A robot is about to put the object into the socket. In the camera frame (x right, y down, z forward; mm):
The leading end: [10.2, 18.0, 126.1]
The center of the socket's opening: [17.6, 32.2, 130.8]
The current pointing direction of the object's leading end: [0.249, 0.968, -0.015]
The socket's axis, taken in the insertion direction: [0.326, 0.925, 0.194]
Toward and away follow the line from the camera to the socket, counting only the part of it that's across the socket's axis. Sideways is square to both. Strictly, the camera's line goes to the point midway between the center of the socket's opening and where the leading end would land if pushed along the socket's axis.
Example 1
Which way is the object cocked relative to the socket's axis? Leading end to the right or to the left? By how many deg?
left, 4 degrees

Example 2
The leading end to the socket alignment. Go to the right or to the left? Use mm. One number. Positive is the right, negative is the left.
2

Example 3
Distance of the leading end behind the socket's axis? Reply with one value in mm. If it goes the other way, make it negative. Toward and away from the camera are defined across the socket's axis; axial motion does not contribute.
-2

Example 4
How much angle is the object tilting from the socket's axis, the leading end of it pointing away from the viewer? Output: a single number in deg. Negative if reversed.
-12
